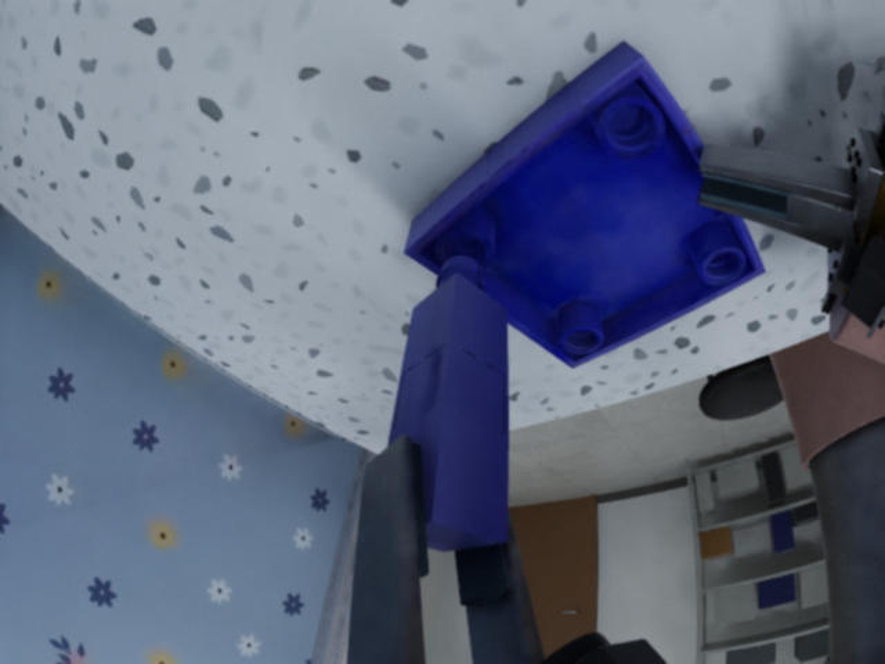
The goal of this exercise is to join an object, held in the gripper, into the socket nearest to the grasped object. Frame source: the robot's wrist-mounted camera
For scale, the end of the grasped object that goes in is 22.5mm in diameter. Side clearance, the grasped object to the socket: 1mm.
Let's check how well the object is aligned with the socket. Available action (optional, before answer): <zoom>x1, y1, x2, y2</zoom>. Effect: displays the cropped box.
<zoom>340, 100, 670, 430</zoom>
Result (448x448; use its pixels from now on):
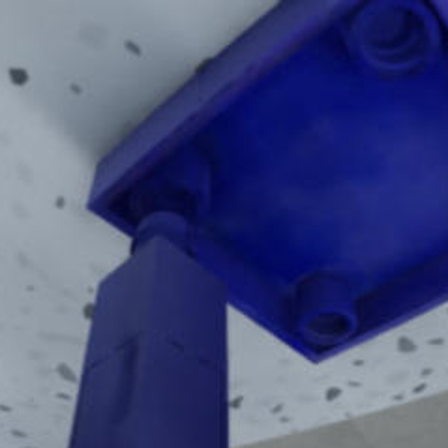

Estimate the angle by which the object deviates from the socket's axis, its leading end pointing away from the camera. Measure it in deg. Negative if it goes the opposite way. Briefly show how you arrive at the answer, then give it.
Leading end at (166, 233)
50 mm back along its center line: (156, 341)
If it were straight, that would be at (153, 348)
The difference has a component of 7.0 px closer to the camera
At about 1.87 px/mm, that's 7.0 / 1.87 = 3.7 mm
Its tail end leans asin(3.7 / 50) = 4° that way, so its leading end points farther from the camera
Answer: 4

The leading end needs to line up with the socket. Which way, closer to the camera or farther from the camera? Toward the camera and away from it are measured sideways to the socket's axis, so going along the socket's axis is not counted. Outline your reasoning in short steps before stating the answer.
Leading end at (166, 233), socket at (169, 207)
Gap along the axis ≈ 29.3 mm
Pushed straight in, it lands at (171, 182)
Its miss has a component of 25.2 px closer to the camera
Scale that way ≈ 1.87 px/mm
Offset = 25.2 / 1.87 = 13.5 mm
Answer: Farther
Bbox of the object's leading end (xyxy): [137, 210, 194, 254]
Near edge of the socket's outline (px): (171, 184)
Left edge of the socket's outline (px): (138, 204)
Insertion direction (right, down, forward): [0.10, -0.79, 0.60]
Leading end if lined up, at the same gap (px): (163, 258)
